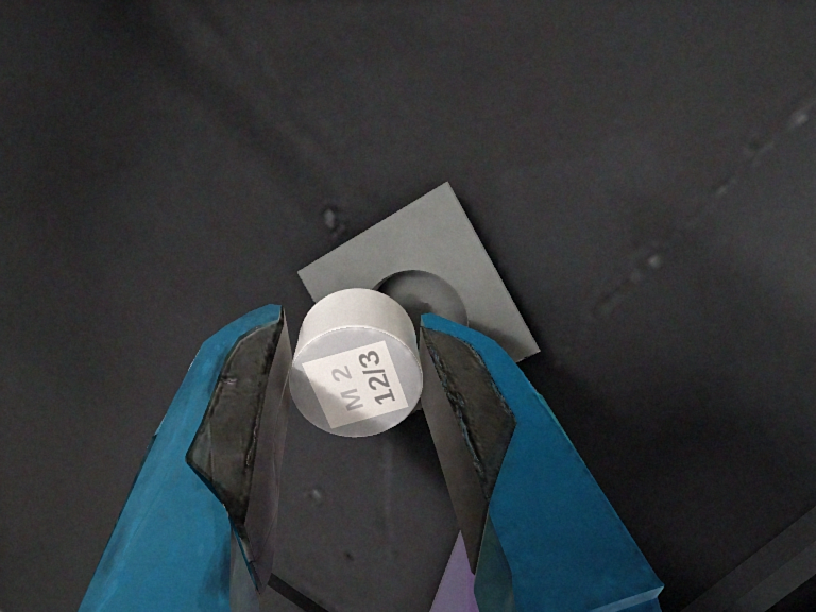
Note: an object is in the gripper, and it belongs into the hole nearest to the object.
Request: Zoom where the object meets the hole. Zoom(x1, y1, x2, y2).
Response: zoom(160, 130, 510, 480)
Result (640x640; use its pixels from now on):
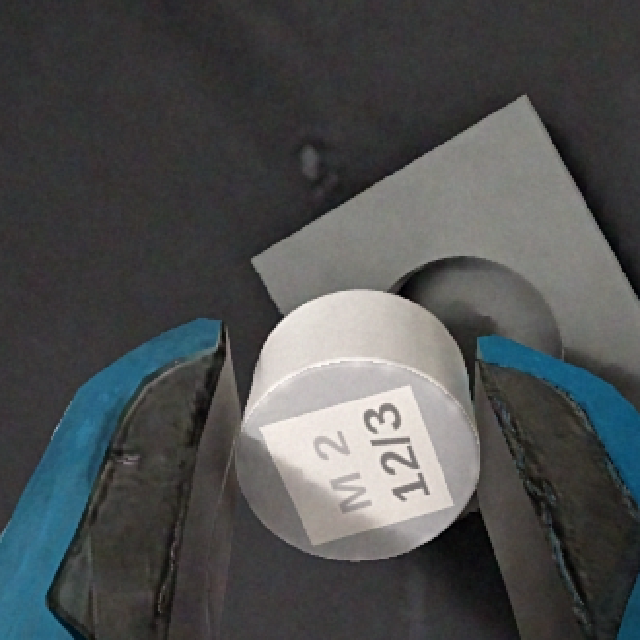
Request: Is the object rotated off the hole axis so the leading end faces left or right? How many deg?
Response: Left, 14°
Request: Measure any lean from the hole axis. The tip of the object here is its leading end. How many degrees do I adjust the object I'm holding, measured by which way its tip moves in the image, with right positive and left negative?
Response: 14°
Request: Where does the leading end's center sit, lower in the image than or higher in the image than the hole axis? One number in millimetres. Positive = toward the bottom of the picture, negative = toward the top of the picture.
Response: 3.2
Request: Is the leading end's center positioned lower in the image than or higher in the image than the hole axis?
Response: Lower
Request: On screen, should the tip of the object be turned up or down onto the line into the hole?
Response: down
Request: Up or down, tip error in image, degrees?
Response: Up 16°
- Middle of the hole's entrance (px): (462, 356)
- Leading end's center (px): (362, 387)
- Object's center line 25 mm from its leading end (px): (360, 460)
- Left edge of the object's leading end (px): (254, 396)
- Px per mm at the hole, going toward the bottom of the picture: 4.5
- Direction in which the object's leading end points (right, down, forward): [-0.10, -0.40, 0.91]
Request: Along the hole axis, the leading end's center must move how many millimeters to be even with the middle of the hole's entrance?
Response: Can't tell exactly from nearly end-on: roughly 16 to 32 mm. A look from the side would help.
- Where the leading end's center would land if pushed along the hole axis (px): (384, 368)
